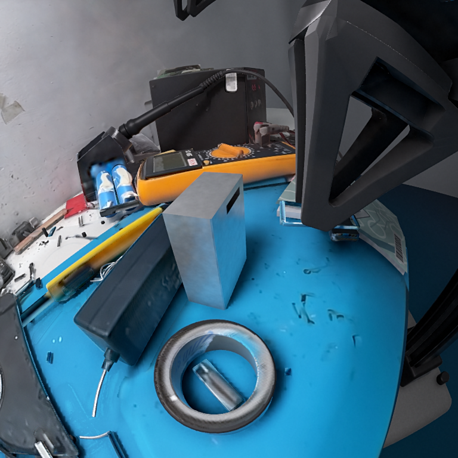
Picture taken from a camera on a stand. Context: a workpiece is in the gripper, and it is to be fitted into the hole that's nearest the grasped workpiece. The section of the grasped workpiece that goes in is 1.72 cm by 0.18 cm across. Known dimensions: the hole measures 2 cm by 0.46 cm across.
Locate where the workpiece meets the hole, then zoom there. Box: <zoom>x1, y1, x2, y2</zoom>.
<zoom>180, 90, 390, 300</zoom>
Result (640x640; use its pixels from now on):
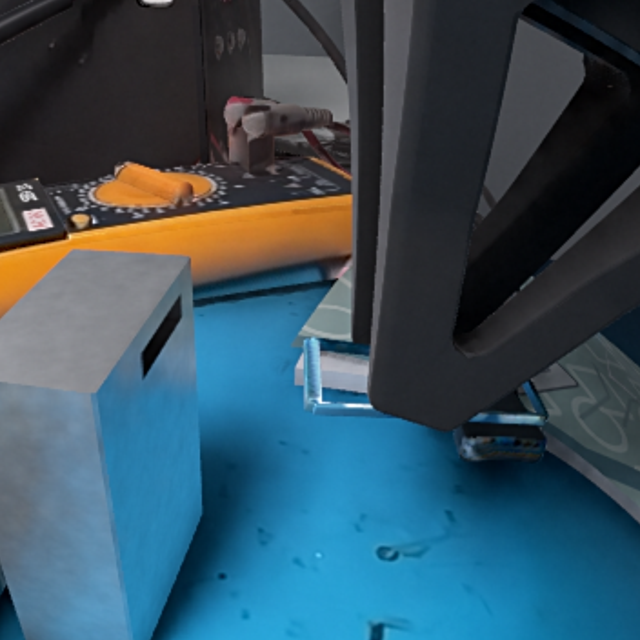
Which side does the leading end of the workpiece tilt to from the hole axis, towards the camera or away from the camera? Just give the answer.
Towards
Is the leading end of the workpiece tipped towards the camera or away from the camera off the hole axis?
Towards
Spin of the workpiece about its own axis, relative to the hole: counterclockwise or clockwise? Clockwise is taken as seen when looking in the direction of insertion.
Counterclockwise
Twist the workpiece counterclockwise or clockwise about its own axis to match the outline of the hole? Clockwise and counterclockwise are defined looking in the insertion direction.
Clockwise
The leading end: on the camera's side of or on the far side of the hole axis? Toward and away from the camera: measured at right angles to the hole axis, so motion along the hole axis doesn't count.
Camera's side
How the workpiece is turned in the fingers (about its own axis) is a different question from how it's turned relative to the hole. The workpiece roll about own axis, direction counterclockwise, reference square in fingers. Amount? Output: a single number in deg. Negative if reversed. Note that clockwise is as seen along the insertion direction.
+8
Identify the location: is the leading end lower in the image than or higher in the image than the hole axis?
Lower
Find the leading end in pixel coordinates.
(304,372)
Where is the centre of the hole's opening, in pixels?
(163,334)
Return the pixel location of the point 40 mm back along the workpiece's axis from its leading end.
(539,408)
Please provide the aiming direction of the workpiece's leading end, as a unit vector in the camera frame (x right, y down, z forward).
[-0.99, -0.13, 0.08]
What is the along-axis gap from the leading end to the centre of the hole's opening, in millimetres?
24 mm
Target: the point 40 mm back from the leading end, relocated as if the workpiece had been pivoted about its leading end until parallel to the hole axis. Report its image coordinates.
(558,407)
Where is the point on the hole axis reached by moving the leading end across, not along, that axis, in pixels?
(308,350)
